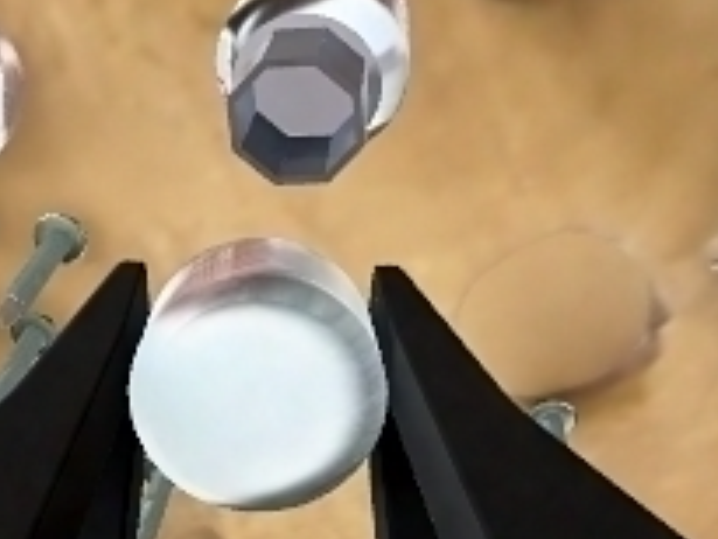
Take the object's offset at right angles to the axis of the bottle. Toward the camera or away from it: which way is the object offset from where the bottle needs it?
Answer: Away

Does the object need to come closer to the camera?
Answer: Yes.

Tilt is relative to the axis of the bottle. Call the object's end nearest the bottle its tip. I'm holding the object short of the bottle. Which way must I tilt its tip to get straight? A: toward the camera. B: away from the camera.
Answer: A

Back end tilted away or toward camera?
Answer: toward

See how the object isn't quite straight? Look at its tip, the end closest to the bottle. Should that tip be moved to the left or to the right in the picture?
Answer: Right

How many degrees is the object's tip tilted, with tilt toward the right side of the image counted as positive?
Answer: -3°

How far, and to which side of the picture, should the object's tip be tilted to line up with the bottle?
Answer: 3° to the right
